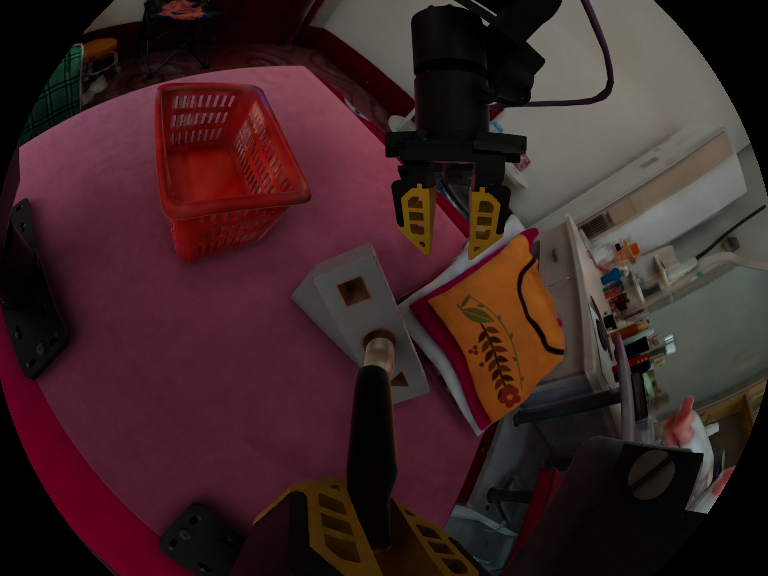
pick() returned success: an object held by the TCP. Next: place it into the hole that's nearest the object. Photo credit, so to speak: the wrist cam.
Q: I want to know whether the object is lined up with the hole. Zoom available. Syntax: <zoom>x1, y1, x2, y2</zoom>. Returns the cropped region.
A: <zoom>320, 280, 490, 450</zoom>
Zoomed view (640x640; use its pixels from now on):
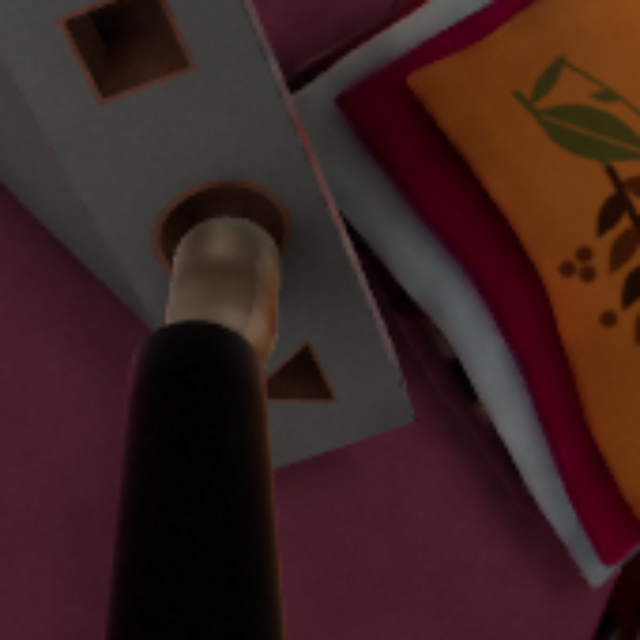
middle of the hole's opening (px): (222, 236)
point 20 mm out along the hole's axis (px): (230, 292)
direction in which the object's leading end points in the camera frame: [-0.02, -0.26, 0.96]
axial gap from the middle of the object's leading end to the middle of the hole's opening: 8 mm
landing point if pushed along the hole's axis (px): (223, 236)
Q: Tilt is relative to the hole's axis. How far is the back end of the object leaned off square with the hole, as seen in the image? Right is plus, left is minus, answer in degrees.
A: -4°
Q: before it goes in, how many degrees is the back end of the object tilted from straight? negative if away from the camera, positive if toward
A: +12°
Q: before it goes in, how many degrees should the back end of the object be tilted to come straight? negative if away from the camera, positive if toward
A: -12°
